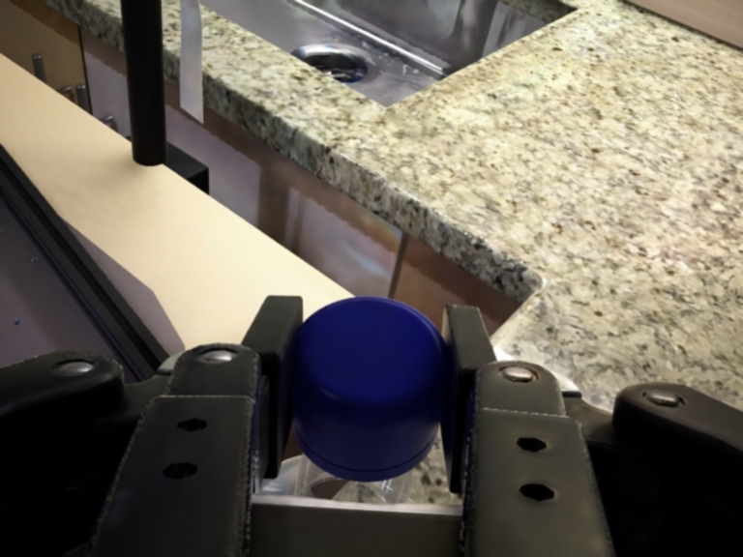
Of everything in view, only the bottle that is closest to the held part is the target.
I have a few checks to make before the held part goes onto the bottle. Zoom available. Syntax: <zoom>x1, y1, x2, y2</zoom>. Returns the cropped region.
<zoom>220, 267, 510, 557</zoom>
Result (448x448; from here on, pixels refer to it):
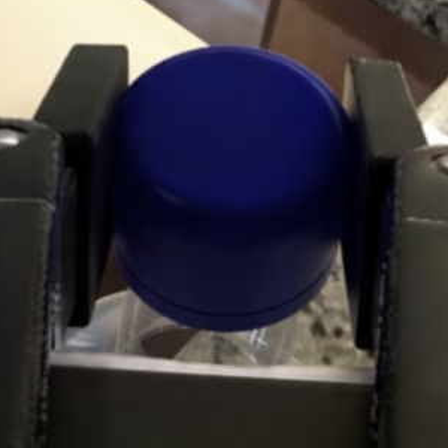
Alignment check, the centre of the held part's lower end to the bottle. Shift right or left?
right
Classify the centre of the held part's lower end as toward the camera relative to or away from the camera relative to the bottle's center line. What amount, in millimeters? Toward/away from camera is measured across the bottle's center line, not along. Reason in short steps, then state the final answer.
Bottom at [225, 232], bottle at [210, 317]
Gap along the axis ≈ 17.2 mm
Pushed straight on, it lands at [208, 301]
Its miss has a component of 15.1 px away from the camera
Scale that way ≈ 6.16 px/mm
Offset = 15.1 / 6.16 = 2.5 mm
=> away, 2.5 mm
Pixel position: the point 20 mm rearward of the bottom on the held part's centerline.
[231, 134]
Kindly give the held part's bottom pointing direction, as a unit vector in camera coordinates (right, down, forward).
[-0.04, 0.72, 0.69]
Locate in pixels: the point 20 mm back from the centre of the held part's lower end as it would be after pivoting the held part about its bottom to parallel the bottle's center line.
[248, 136]
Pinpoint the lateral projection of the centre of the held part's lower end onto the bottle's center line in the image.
[227, 249]
